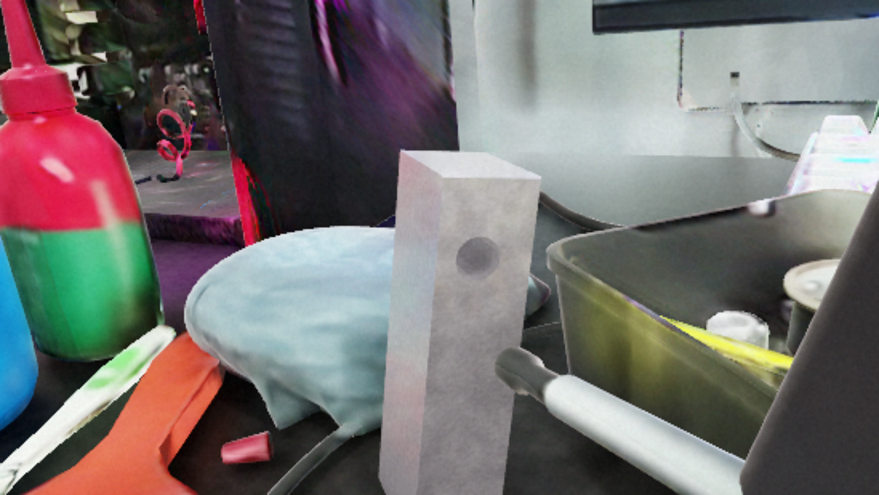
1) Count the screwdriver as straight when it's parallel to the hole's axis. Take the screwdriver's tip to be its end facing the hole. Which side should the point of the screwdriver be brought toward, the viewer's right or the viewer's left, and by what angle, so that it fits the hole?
The viewer's right, 5°
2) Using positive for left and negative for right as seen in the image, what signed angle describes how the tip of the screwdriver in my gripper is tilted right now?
5°
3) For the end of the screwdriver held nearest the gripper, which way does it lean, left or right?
right
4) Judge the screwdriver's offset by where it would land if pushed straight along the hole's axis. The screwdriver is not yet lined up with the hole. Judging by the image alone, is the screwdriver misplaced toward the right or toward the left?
Toward the left
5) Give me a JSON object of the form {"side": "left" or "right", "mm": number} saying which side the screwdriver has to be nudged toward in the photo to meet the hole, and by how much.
{"side": "right", "mm": 5}
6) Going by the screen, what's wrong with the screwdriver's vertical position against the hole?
It's low
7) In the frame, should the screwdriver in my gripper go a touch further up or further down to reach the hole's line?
up
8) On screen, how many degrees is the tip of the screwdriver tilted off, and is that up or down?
10°, down
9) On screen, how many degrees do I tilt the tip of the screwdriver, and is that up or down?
10°, up
